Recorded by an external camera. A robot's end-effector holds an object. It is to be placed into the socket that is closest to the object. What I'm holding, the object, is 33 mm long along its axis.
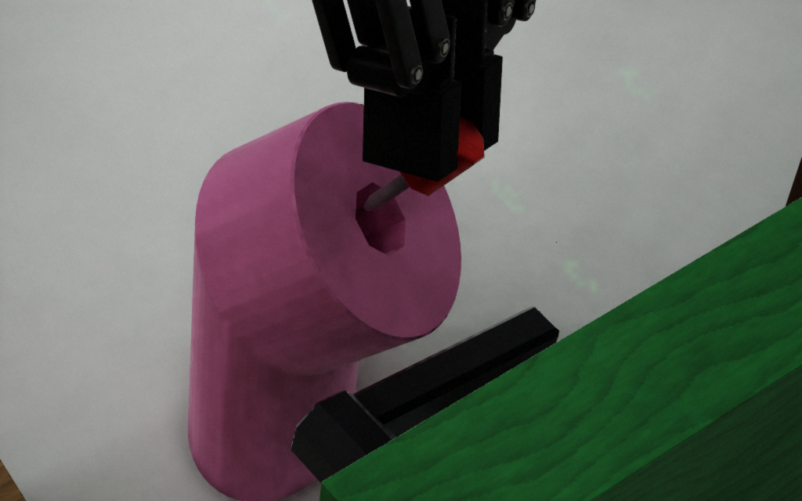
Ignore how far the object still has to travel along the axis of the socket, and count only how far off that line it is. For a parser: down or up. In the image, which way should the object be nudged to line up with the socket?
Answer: down
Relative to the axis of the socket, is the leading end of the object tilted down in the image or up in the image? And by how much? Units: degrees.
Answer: Down, 9.6 degrees
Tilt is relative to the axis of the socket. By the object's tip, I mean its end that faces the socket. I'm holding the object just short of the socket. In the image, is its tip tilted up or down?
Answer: Down
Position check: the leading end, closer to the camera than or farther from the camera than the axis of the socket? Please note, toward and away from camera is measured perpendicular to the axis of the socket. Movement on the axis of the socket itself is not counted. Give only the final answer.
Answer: Closer
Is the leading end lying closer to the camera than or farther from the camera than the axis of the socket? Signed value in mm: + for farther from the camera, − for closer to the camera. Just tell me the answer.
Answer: -7.9
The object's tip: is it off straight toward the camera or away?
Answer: Away, by 2.5°.
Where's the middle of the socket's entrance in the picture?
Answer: (380, 219)
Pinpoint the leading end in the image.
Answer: (365, 208)
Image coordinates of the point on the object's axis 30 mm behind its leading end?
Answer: (457, 144)
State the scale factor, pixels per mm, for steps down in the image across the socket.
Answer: 4.6
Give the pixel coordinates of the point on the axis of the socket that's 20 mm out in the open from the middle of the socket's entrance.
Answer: (449, 191)
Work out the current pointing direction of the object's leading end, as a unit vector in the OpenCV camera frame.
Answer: [-0.64, 0.43, 0.64]
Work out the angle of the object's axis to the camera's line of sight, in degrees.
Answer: 50.4 degrees
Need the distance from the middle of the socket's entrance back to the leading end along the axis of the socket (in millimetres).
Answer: 3.3 mm
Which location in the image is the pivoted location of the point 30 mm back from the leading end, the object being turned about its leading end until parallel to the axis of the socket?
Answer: (471, 164)
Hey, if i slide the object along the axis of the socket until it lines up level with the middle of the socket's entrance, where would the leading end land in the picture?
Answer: (354, 213)
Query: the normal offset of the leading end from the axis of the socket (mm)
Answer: 8.6 mm
